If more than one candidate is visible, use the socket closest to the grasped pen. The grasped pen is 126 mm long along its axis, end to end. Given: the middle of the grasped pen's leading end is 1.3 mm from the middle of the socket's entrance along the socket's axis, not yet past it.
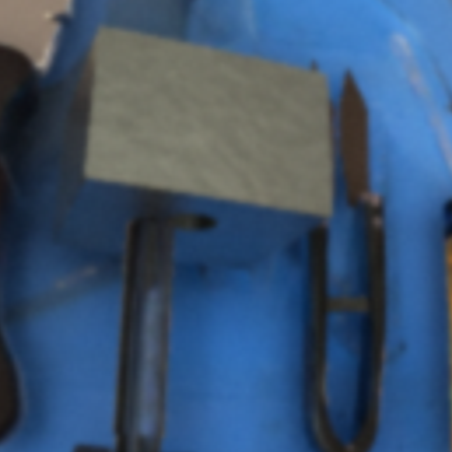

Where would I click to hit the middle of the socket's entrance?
(191, 222)

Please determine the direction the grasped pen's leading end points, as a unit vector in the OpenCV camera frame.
[0.08, -0.96, 0.28]

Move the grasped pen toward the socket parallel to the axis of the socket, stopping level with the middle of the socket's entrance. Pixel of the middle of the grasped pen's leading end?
(151, 216)

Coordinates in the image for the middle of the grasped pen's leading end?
(150, 221)

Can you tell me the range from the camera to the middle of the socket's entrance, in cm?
17.3 cm

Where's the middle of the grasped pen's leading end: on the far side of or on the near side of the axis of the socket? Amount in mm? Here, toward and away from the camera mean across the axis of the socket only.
Unclear from this view: somewhere between 5.0 mm to the near side and 6.0 mm to the far side. A closer look or another angle would help.

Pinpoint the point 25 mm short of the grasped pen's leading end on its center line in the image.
(143, 327)
